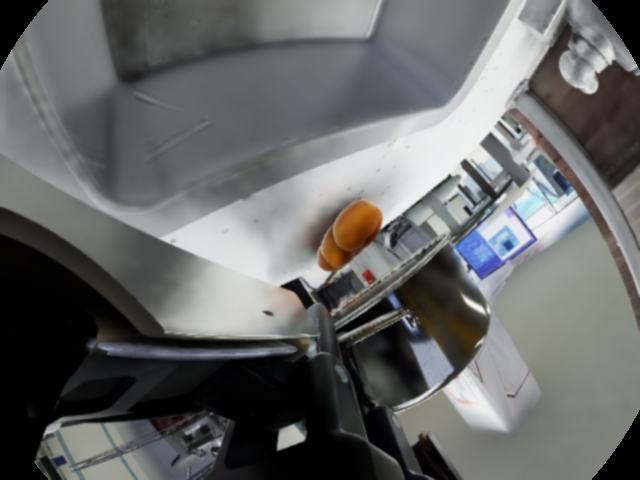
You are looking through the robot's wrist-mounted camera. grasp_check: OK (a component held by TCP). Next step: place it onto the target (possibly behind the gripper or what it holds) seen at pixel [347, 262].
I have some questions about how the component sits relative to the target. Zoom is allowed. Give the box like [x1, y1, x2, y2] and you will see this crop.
[200, 110, 480, 390]
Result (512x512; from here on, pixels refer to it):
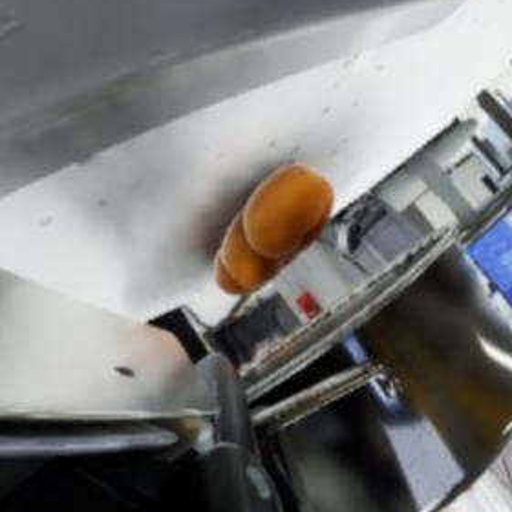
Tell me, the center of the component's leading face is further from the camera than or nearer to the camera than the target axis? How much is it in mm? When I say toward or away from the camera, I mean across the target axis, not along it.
Unclear from this view: probably between 14.0 mm nearer and 6.0 mm further. A closer look or another angle would help.
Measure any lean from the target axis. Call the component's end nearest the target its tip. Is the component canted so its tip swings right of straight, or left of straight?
Right
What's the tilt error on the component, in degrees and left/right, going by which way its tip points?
2° right
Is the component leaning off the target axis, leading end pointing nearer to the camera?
Yes
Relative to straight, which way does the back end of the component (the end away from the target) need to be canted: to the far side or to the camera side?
Camera side
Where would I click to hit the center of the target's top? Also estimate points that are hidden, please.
[269, 278]
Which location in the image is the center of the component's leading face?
[307, 330]
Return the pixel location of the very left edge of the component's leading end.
[163, 426]
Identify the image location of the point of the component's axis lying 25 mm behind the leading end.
[346, 384]
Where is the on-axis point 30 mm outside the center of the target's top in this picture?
[318, 342]
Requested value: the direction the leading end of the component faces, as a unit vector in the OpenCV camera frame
[-0.57, -0.80, 0.22]
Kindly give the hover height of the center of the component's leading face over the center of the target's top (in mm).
24.2
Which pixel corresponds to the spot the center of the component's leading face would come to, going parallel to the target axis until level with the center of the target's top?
[267, 277]
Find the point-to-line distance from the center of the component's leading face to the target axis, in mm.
2.9
